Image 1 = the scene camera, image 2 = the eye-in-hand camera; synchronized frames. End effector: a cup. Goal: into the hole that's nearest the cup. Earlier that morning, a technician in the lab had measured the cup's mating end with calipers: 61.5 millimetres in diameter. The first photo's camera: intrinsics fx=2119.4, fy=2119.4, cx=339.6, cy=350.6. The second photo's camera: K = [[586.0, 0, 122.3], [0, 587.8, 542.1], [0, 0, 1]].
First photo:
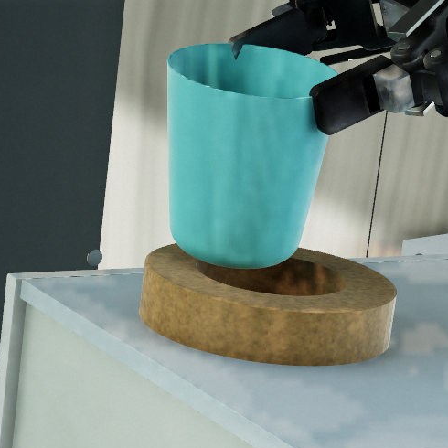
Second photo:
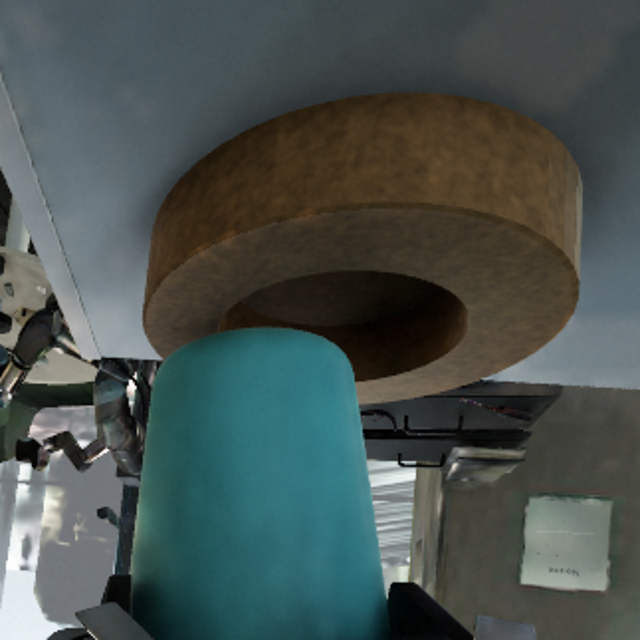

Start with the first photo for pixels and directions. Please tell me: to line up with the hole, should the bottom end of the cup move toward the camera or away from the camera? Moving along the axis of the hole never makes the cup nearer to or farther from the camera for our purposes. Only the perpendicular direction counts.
Toward

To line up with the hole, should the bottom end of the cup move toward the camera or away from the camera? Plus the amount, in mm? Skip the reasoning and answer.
15.7 mm toward

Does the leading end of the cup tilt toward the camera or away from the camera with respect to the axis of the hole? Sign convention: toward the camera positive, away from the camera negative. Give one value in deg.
-7

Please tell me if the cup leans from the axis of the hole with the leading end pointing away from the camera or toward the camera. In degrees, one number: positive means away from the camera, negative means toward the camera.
7
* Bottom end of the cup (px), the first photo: (232, 250)
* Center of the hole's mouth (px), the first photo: (271, 273)
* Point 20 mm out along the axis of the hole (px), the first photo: (277, 229)
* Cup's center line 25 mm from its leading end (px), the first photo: (239, 198)
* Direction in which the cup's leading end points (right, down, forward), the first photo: [-0.13, 0.90, 0.40]
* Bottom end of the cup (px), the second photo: (249, 355)
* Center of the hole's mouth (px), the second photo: (334, 337)
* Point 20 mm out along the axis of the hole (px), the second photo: (329, 404)
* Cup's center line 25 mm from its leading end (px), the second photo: (249, 437)
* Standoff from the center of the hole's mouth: 4.0 mm
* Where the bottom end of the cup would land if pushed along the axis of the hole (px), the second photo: (250, 342)
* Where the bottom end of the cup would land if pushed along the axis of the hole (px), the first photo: (231, 259)
